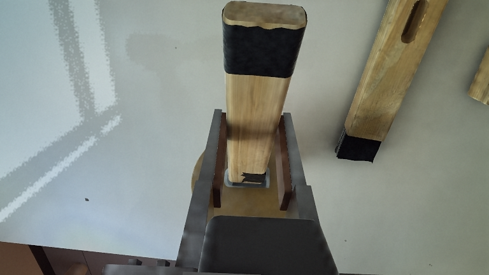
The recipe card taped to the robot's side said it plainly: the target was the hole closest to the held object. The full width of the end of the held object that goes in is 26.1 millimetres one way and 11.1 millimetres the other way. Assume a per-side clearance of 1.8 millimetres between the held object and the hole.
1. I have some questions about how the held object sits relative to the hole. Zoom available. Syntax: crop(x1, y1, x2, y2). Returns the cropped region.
crop(180, 100, 290, 210)
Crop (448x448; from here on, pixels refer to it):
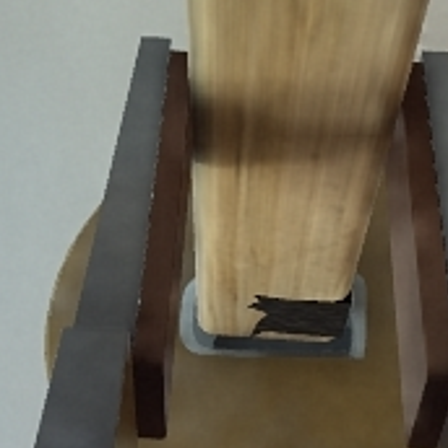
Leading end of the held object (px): (269, 314)
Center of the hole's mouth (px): (272, 313)
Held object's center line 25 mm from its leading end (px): (275, 257)
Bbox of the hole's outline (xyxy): [192, 278, 353, 351]
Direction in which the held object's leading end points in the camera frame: [-0.04, 0.50, 0.87]
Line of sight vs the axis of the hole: 24 deg
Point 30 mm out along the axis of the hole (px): (254, 239)
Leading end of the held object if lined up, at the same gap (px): (270, 306)
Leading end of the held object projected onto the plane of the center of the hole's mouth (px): (270, 321)

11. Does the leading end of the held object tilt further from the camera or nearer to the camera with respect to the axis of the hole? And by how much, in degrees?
4 deg further

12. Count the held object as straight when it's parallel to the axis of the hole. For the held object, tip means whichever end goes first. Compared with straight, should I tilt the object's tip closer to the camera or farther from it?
Closer to the camera.

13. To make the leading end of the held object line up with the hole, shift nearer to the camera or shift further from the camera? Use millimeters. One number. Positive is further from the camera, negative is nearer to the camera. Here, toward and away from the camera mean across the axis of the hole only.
+1.4

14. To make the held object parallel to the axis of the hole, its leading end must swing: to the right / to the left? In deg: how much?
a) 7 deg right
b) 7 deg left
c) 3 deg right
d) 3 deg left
a

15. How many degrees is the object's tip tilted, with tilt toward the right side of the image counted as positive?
-7°

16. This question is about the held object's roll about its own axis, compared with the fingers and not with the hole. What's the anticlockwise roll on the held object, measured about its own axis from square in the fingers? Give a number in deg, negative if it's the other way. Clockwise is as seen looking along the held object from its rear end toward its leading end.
-1
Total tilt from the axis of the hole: 8 deg
